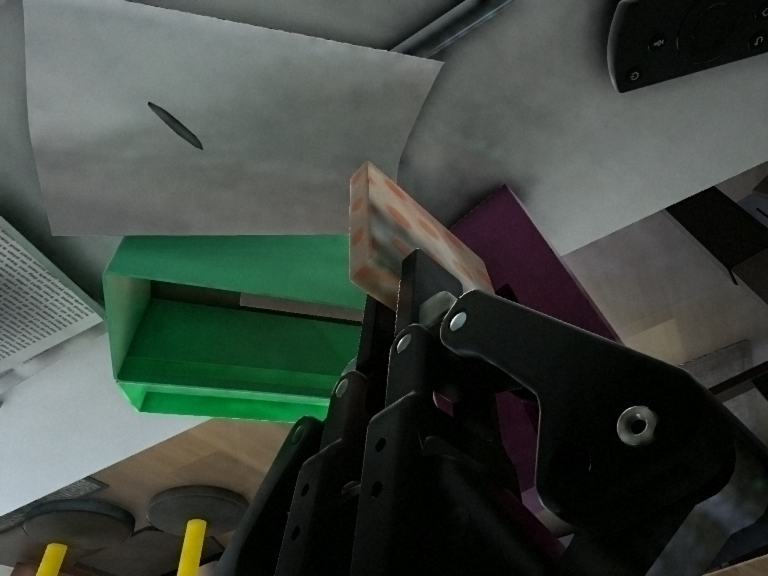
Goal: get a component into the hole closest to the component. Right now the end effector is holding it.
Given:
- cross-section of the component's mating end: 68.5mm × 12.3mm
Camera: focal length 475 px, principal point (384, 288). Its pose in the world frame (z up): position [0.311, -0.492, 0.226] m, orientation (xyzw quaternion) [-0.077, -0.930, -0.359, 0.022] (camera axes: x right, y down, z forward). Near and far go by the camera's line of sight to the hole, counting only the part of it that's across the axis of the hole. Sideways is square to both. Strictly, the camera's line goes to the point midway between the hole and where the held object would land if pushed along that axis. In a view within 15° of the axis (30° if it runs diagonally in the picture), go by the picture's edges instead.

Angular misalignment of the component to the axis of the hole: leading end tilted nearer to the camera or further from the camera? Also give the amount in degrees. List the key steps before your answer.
If it were straight, the component would be seen about 46° from end-on
It's seen about 51° from end-on
Its rear end leans 51 - 46 = 5° further from the camera, so its leading end points nearer to the camera
Answer: nearer, 5°
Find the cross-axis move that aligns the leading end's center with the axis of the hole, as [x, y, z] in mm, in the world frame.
[-2.3, -1.7, 13.8]
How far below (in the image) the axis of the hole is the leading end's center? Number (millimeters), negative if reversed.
-2.7
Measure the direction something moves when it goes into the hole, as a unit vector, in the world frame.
[-0.59, 0.81, 0.00]
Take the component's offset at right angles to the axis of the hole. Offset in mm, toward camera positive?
-13.9 mm
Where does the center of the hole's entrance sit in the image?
(520, 349)
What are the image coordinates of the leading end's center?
(490, 316)
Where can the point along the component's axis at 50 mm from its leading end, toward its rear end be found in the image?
(404, 255)
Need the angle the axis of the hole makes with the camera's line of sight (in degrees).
41°
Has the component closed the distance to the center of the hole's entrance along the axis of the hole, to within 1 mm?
no
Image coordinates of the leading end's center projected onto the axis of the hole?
(505, 337)
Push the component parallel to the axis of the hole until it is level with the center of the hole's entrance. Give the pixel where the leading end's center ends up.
(505, 328)
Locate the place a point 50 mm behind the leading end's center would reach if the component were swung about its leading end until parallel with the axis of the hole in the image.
(414, 253)
